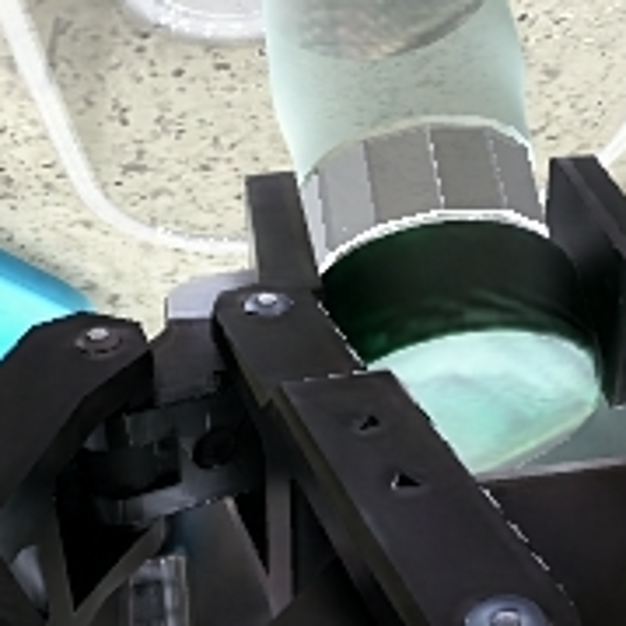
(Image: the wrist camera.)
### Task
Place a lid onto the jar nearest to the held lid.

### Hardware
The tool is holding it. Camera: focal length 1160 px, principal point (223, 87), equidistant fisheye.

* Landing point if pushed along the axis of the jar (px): (429, 261)
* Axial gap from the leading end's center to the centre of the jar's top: 0.0085 m
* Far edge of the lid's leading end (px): (453, 389)
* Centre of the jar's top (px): (434, 269)
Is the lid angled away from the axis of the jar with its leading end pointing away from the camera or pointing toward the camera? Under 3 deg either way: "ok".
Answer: Away
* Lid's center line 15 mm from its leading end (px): (456, 401)
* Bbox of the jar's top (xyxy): [315, 208, 551, 320]
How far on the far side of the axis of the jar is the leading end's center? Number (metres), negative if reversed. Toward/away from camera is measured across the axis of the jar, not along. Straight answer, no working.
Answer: -0.0030
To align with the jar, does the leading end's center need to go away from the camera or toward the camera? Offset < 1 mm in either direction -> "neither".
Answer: Away
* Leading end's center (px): (438, 313)
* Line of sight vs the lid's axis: 54.5 deg
